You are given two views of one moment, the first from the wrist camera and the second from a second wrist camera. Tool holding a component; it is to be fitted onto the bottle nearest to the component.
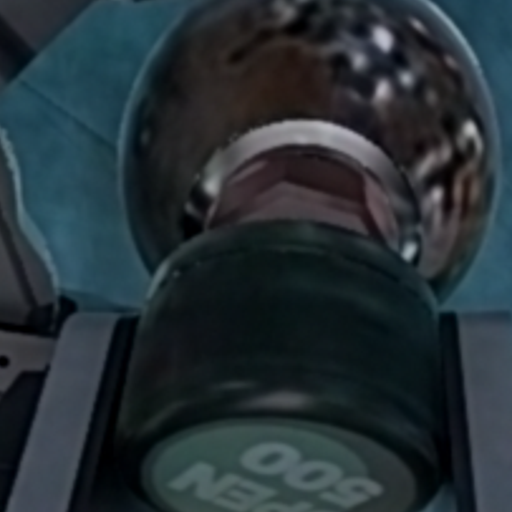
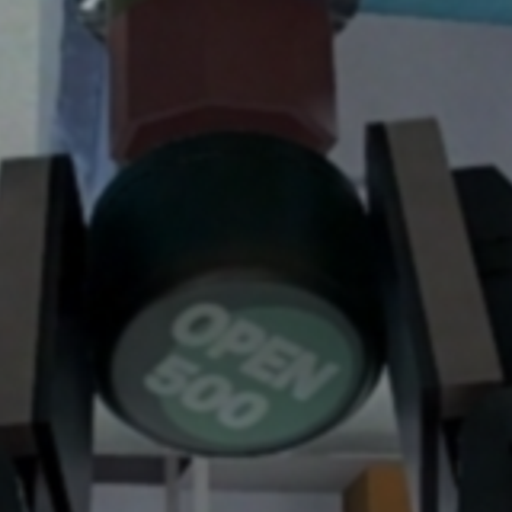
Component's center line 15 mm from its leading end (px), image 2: [234, 342]
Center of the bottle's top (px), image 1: [298, 290]
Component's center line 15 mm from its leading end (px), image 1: [282, 451]
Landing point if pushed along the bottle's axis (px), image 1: [295, 288]
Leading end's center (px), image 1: [292, 324]
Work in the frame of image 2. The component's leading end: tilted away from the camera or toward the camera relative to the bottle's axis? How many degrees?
Away, 27 deg
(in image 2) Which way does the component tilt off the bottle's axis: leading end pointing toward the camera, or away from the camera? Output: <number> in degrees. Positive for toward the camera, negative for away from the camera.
-27
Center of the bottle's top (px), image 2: [221, 149]
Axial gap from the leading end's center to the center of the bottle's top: 10.2 mm
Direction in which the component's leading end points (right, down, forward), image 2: [-0.02, -0.68, 0.74]
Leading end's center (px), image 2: [227, 239]
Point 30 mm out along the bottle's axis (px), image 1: [286, 426]
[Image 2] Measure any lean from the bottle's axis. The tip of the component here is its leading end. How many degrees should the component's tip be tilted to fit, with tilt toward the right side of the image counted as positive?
2°
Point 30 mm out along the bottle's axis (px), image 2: [229, 422]
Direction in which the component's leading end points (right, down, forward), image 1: [0.05, -0.82, 0.57]
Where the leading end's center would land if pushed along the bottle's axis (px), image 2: [224, 150]
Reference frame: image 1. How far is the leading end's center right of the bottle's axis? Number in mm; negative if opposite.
-0.3
